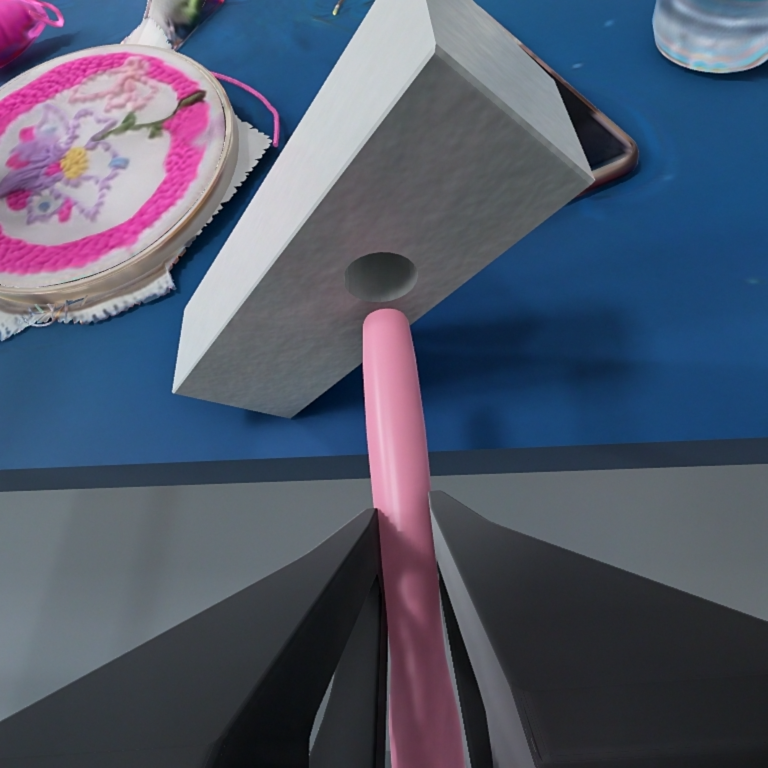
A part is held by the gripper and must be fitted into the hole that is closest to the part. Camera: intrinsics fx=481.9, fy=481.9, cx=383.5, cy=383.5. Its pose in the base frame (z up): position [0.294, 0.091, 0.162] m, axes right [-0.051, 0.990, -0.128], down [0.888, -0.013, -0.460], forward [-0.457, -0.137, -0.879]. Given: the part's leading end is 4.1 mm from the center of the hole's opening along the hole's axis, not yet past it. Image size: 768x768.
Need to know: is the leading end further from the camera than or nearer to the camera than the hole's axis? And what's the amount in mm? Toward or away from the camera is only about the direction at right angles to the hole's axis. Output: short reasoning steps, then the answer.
Leading end at [385, 320], hole at [380, 278]
Gap along the axis ≈ 4.1 mm
Pushed straight in, it lands at [384, 307]
Its miss has a component of 28.7 px further from the camera
Scale that way ≈ 2.53 px/mm
Offset = 28.7 / 2.53 = 11.3 mm
Final answer: 11.3 mm further
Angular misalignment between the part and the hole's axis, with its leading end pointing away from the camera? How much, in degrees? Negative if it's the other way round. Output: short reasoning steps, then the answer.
If it were straight, the part would be seen about 54° from end-on
It's seen about 58° from end-on
Its tail end leans 58 - 54 = 4° further from the camera, so its leading end points nearer to the camera
Final answer: -4
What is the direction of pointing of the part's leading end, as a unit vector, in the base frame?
[-0.99, -0.13, 0.06]
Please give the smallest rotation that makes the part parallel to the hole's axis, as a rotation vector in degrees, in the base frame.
[0, -4, 0]
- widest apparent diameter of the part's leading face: 46 px
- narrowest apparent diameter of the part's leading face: 24 px
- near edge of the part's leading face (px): [384, 307]
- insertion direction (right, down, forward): [-0.07, -0.88, 0.47]
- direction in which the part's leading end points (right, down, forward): [-0.08, -0.91, 0.41]
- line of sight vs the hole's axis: 50°
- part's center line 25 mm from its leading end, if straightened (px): [393, 407]
